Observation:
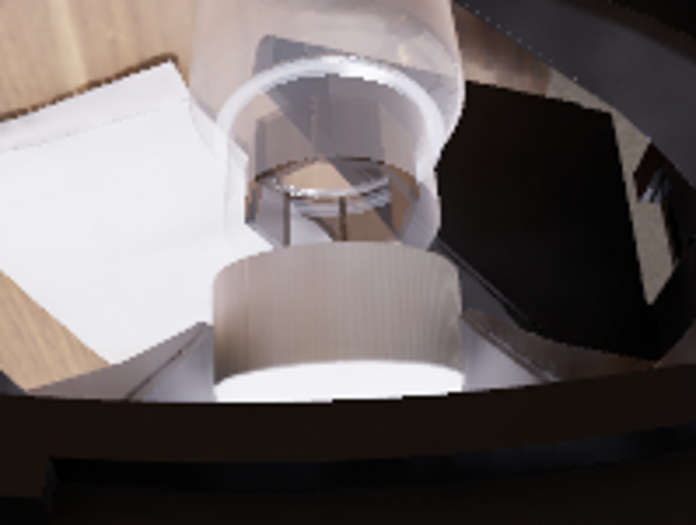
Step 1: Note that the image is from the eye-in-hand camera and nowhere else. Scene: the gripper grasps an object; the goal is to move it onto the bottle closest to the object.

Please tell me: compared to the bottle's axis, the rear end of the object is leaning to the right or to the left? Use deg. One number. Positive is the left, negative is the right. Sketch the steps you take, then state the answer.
Leading end at (335, 284)
10 mm back along its center line: (337, 346)
If it were straight, that would be at (337, 338)
The difference has a component of 0.5 px to the right
At about 6.9 px/mm, that's 0.5 / 6.9 = 0.1 mm
Its rear end leans asin(0.1 / 10) = 1° that way, so its leading end points to the left
Answer: -1
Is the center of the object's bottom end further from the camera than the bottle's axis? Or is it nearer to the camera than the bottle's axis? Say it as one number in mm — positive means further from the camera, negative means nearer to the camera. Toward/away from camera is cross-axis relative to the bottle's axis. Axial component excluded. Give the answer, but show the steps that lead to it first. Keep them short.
Leading end at (335, 284), bottle at (330, 212)
Gap along the axis ≈ 6.4 mm
Pushed straight on, it lands at (333, 252)
Its miss has a component of 39.6 px further from the camera
Scale that way ≈ 3.93 px/mm
Offset = 39.6 / 3.93 = 10.1 mm
Answer: 10.1
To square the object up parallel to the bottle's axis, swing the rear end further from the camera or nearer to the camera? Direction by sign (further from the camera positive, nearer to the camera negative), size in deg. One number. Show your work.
Leading end at (335, 284)
10 mm back along its center line: (337, 346)
If it were straight, that would be at (337, 338)
The difference has a component of 9.5 px further from the camera
At about 3.48 px/mm, that's 9.5 / 3.48 = 2.7 mm
Its rear end leans asin(2.7 / 10) = 16° that way, so its leading end points nearer to the camera
Answer: -16
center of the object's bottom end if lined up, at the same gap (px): (332, 245)
